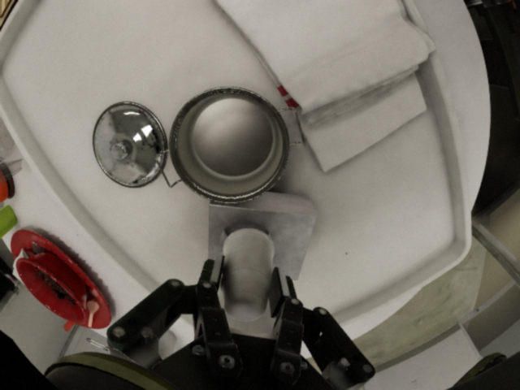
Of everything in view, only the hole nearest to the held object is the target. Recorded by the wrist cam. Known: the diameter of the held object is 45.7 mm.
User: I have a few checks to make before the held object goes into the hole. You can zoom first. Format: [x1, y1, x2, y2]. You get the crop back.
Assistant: [140, 190, 320, 370]
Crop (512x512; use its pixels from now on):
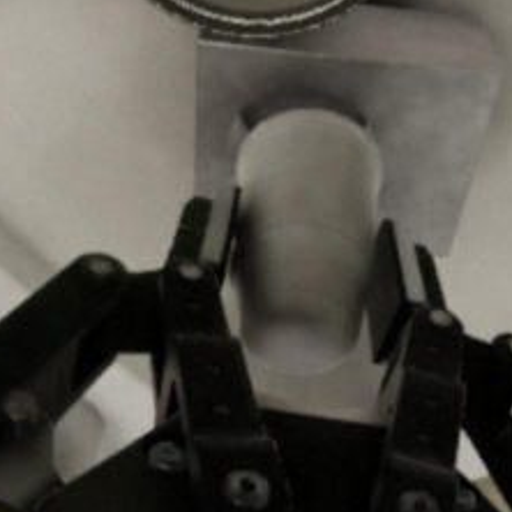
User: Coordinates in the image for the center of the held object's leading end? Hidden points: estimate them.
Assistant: (309, 170)
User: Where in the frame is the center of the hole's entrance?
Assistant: (301, 149)
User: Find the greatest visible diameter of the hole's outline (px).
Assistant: 147
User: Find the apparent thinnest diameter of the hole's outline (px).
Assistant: 116
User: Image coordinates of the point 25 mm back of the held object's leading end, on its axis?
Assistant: (307, 221)
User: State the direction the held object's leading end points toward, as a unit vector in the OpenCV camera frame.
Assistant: [-0.01, -0.38, 0.92]
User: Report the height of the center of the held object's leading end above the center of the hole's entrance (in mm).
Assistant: 16.5
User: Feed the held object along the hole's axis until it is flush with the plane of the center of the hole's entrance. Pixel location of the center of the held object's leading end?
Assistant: (311, 139)
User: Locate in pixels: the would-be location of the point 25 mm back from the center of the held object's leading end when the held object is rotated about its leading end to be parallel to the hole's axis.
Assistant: (306, 225)
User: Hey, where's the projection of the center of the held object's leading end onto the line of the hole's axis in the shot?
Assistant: (298, 180)
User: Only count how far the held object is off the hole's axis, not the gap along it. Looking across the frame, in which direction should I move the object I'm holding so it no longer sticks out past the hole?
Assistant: To the left.
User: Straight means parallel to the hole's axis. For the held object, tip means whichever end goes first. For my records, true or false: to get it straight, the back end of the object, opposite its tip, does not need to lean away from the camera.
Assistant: False
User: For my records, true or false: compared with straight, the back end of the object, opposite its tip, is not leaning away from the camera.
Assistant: True
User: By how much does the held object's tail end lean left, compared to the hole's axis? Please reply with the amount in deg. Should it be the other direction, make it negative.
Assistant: 0
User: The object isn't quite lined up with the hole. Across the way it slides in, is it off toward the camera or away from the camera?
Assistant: toward
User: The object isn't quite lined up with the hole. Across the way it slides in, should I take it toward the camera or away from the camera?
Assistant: away
